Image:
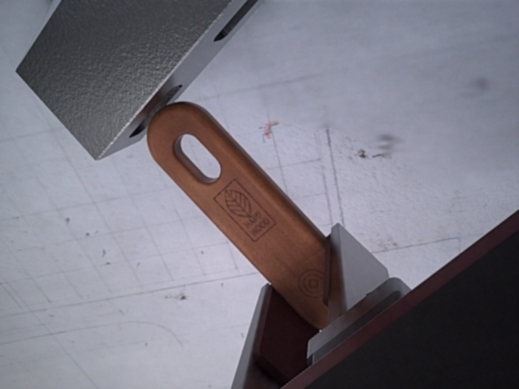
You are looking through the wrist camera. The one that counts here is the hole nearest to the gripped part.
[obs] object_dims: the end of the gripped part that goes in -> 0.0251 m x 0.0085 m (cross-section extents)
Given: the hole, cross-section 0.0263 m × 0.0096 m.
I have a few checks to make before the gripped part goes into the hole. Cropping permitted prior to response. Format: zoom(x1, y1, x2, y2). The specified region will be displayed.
zoom(70, 50, 370, 350)
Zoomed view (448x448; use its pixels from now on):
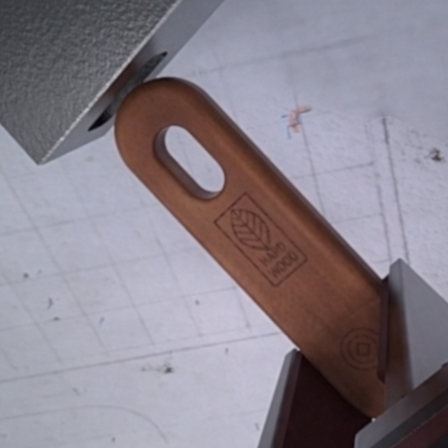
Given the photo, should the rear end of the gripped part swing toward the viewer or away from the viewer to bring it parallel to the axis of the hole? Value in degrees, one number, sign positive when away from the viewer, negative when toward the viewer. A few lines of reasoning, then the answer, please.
If it were straight, the gripped part would be seen about 78° from end-on
It's seen about 80° from end-on
Its rear end leans 80 - 78 = 2° away from the viewer, so its leading end points toward the viewer
Answer: -2
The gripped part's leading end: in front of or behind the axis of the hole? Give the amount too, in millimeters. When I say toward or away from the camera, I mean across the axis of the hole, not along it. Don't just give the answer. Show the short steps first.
Leading end at (130, 92), hole at (126, 92)
Gap along the axis ≈ 0.2 mm
Pushed straight in, it lands at (130, 91)
Its miss has a component of 1.5 px away from the viewer
Scale that way ≈ 0.96 px/mm
Offset = 1.5 / 0.96 = 1.6 mm
Answer: Behind, 1.6 mm
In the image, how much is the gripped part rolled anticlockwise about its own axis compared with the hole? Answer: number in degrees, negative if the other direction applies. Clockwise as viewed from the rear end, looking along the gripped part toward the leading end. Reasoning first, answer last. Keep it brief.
Across its leading end, its midline runs from (114, 110) to (147, 74)
Matched to the hole, that would run from (116, 109) to (145, 74)
So it's rolled about 10° clockwise
Answer: -10
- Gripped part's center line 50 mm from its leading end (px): (282, 254)
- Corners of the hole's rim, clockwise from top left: (150, 57), (171, 49), (106, 124), (83, 134)
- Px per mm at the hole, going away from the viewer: 1.0
